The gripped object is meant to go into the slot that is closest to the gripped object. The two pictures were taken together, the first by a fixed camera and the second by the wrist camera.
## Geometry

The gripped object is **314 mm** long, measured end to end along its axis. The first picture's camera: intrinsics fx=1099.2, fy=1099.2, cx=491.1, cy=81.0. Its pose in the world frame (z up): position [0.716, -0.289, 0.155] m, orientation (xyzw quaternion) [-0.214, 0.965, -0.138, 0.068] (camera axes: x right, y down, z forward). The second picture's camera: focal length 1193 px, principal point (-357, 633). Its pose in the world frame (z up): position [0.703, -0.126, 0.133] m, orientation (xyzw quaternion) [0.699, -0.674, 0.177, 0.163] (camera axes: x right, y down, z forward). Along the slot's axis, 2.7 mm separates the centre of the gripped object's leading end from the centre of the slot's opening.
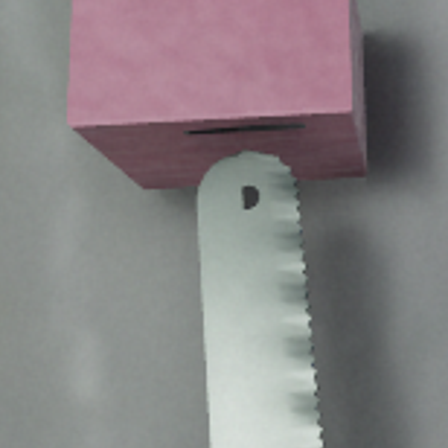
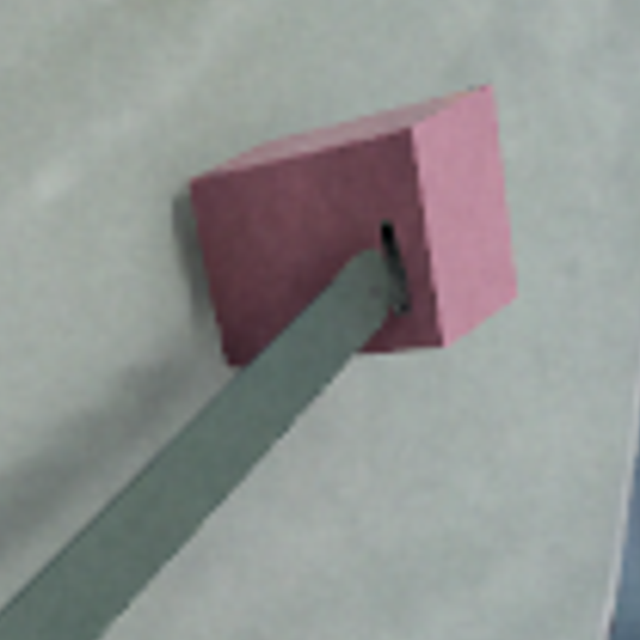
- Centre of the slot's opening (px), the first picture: (244, 128)
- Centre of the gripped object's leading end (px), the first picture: (244, 150)
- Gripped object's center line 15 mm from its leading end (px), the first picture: (254, 274)
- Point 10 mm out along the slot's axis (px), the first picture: (244, 211)
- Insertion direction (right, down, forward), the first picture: [-0.07, -0.95, 0.30]
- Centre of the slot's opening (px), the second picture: (396, 267)
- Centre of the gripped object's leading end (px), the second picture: (386, 274)
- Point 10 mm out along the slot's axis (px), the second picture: (359, 290)
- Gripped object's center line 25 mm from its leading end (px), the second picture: (317, 346)
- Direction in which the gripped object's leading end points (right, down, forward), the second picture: [0.68, -0.55, 0.49]
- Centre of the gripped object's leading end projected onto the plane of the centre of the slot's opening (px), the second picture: (396, 267)
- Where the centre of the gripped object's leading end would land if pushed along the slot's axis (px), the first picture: (244, 128)
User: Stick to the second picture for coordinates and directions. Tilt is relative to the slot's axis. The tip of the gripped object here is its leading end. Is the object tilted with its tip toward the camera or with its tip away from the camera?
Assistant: It's tilted 4.3° with its tip away from the camera.
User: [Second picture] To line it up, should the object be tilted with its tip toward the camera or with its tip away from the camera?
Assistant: Tilt it 4.3° with its tip toward the camera.
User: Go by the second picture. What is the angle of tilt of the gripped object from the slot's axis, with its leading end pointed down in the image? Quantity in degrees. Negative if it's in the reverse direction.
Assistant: -7.5
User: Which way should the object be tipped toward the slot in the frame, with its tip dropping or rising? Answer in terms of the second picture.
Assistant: dropping
